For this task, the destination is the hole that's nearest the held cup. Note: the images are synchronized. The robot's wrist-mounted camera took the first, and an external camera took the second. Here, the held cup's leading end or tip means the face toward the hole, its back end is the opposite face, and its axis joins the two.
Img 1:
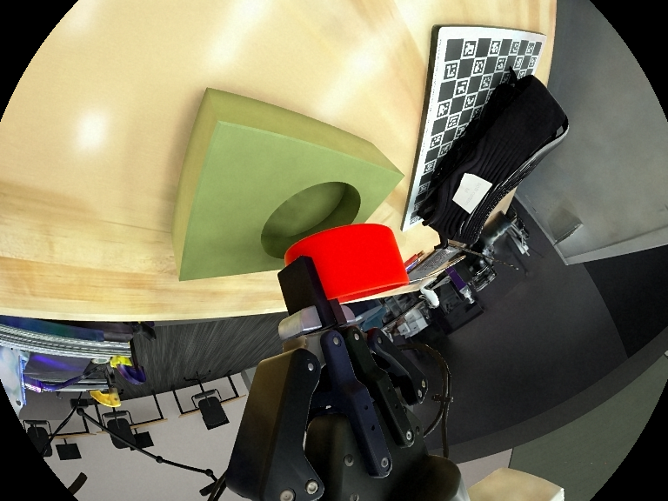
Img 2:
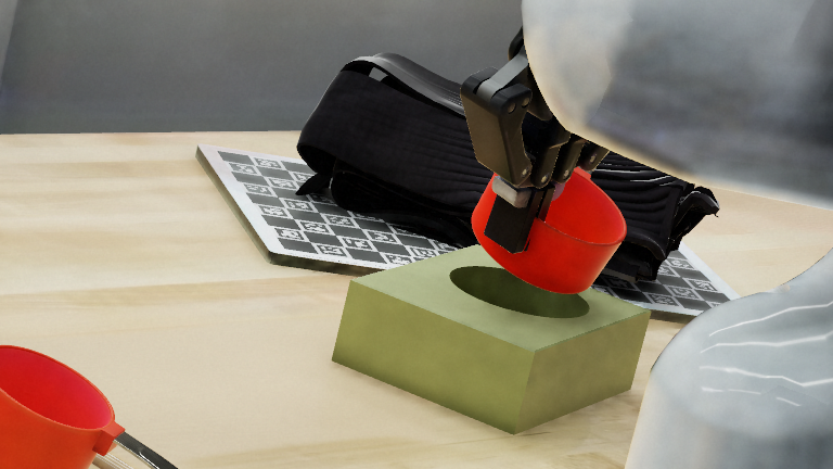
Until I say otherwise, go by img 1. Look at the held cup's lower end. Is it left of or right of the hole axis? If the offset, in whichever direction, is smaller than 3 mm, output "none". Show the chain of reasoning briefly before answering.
Leading end at (338, 244), hole at (313, 224)
Gap along the axis ≈ 19.7 mm
Pushed straight in, it lands at (324, 222)
Its miss has a component of 10.7 px right
Scale that way ≈ 1.5 px/mm
Offset = 10.7 / 1.5 = 7.1 mm
So: right
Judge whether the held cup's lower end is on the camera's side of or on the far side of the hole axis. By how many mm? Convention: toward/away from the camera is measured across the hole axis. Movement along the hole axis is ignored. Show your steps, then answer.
Img 1: leading end at (338, 244), hole at (313, 224)
Img 2: leading end at (530, 251), hole at (519, 291)
Let g be the gap along the axis, d the offset away from img 1's camera, and s the offset to the right in img 1
s ≈ 7.2 mm
In img 1 it looks 18.9 mm out along the axis: 0.85 g + 0.53 d - 0.01 s = 18.9
In img 2 it looks 0.4 mm across the axis (right is positive): 0.88 d - 0.47 s = 0.4
Solving: g = 19.6 mm, d = 4.3 mm
So: far side, 4.3 mm
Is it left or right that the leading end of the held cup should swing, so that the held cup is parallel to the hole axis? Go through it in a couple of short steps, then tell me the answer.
Leading end at (338, 244)
30 mm back along its center line: (349, 290)
If it were straight, that would be at (363, 283)
The difference has a component of 15.3 px left
At about 1.66 px/mm, that's 15.3 / 1.66 = 9.2 mm
Its back end leans asin(9.2 / 30) = 18° that way, so its leading end points right
So: left
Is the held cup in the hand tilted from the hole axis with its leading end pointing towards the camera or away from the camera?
towards
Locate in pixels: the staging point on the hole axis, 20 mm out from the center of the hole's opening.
(327, 248)
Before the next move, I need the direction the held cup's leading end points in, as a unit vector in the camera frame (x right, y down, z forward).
[-0.22, -0.94, 0.25]
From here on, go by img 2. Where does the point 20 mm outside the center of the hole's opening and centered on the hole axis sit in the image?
(528, 254)
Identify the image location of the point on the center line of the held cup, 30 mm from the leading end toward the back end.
(558, 206)
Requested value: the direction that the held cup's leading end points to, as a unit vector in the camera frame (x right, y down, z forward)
[-0.46, 0.76, 0.46]
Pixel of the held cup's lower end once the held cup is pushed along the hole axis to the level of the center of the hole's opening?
(521, 287)
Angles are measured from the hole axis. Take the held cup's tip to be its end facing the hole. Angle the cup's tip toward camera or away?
toward
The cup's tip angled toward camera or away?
away
